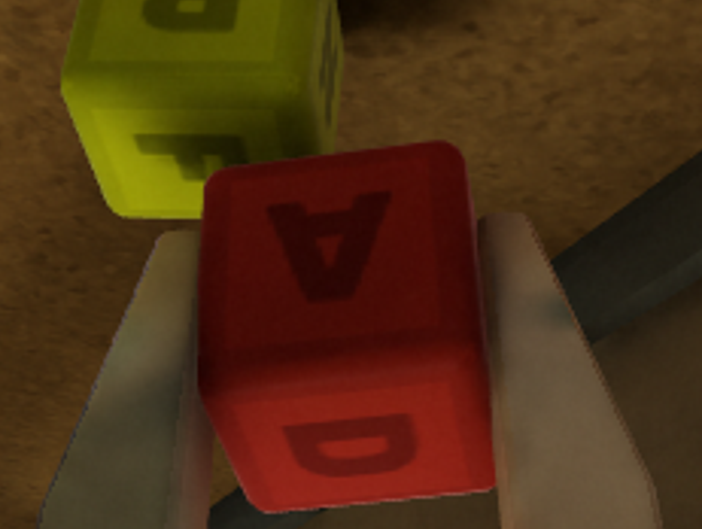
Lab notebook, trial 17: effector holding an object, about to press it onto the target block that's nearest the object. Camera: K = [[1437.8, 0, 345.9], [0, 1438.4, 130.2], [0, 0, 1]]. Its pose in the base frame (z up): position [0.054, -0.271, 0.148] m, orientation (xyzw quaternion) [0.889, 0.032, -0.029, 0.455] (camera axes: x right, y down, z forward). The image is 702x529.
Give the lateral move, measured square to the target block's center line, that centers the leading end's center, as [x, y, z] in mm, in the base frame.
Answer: [-22.4, -1.3, 0.0]

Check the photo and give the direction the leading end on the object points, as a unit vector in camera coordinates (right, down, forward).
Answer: [-0.02, -0.75, 0.66]

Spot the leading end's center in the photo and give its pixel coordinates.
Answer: x=350, y=223

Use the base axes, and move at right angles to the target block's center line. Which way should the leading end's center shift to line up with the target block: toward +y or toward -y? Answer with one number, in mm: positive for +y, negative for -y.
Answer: -1.3

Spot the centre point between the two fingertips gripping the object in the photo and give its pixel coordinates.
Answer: x=346, y=265

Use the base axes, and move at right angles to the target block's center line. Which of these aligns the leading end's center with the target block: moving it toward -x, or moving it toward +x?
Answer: -x

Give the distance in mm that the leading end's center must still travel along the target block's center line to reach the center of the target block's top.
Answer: 8.7 mm

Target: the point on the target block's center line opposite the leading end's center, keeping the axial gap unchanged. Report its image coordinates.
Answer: x=188, y=214

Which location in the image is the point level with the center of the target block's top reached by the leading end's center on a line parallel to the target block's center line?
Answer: x=355, y=170

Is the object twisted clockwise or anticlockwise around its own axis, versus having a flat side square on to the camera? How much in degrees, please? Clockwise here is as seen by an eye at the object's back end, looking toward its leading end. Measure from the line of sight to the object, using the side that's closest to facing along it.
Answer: anticlockwise, 8.7°

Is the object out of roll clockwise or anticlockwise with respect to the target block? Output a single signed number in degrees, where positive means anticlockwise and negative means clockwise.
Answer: +4.7

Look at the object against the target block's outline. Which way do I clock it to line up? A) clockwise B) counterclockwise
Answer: A

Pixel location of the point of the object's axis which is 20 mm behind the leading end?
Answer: x=354, y=346

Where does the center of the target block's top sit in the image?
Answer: x=197, y=162

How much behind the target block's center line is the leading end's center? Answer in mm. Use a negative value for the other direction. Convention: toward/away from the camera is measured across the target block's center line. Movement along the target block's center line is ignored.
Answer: -3.1

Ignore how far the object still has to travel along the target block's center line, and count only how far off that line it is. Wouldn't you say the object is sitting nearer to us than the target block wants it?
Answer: Yes

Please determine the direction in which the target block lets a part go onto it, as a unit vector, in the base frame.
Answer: [0.00, 0.00, -1.00]

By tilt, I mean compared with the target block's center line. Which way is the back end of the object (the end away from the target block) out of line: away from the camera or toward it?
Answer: Toward it

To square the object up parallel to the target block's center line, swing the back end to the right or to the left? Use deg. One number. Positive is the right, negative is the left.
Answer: -5.0

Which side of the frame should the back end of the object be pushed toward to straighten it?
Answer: Left
